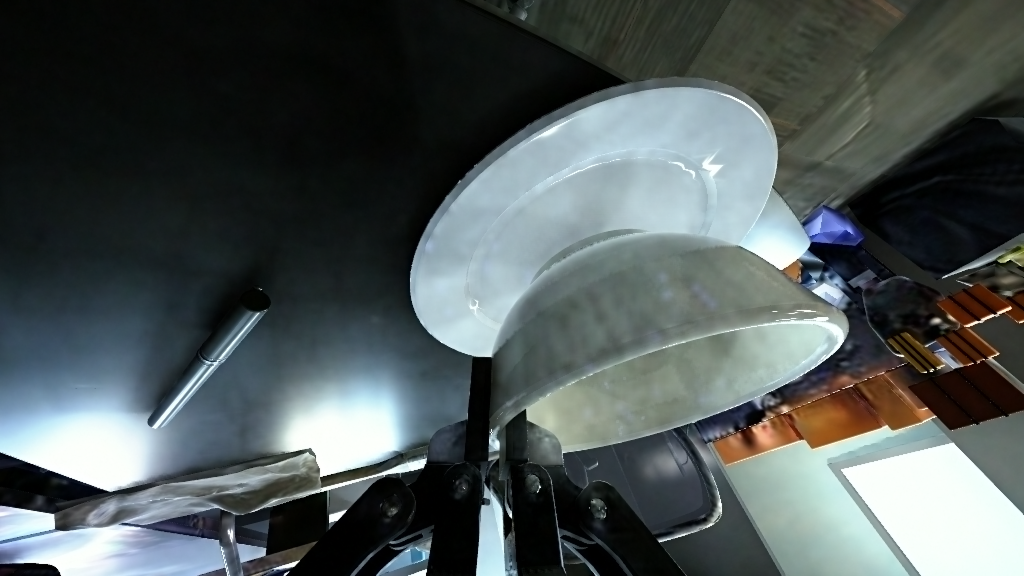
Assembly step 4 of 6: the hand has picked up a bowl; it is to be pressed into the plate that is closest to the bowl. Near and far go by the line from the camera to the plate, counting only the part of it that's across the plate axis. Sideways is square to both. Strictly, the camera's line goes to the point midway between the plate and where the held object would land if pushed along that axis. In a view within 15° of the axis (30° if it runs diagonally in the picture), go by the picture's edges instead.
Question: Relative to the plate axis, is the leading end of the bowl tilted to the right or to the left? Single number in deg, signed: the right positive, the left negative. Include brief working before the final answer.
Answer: Leading end at (597, 281)
50 mm back along its center line: (639, 376)
If it were straight, that would be at (647, 374)
The difference has a component of 8.7 px to the left
At about 2.49 px/mm, that's 8.7 / 2.49 = 3.5 mm
Its back end leans asin(3.5 / 50) = 4° that way, so its leading end points to the right
=> 4

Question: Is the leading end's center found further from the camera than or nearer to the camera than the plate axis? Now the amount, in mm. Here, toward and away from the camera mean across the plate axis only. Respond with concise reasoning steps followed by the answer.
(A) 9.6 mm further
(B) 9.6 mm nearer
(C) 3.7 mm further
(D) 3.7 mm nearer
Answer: Leading end at (597, 281), plate at (594, 274)
Gap along the axis ≈ 10.1 mm
Pushed straight in, it lands at (589, 266)
Its miss has a component of 9.6 px nearer to the camera
Scale that way ≈ 1.0 px/mm
Offset = 9.6 / 1.0 = 9.6 mm
=> B

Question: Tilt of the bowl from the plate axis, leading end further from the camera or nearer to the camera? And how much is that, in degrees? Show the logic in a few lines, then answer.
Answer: If it were straight, the bowl would be seen about 60° from end-on
It's seen about 58° from end-on
Its back end leans 60 - 58 = 2° nearer to the camera, so its leading end points further from the camera
=> 2 degrees further
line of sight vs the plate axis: 59 degrees
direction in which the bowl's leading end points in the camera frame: [-0.19, -0.79, 0.58]
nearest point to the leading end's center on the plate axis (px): (602, 289)
